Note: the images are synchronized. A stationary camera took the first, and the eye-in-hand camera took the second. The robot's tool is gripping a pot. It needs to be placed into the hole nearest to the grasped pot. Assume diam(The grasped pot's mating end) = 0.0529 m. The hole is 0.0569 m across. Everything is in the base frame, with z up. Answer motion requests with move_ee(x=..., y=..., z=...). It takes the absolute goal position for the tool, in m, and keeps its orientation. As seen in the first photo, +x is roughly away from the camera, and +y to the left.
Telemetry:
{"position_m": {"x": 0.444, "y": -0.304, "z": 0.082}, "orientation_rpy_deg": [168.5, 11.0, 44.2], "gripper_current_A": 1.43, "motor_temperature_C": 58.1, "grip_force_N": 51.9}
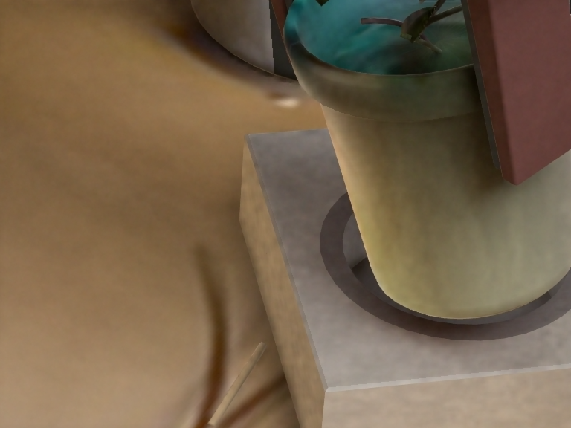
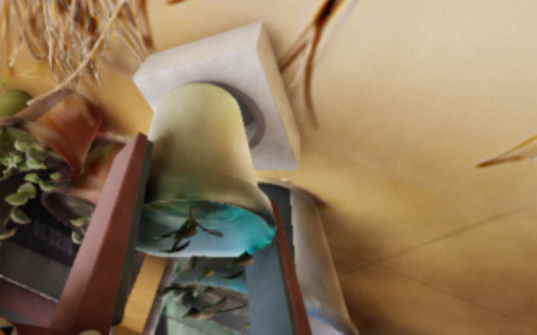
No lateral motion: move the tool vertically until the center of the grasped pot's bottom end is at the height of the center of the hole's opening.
move_ee(x=0.444, y=-0.304, z=0.069)
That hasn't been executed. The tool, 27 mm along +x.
move_ee(x=0.471, y=-0.304, z=0.082)
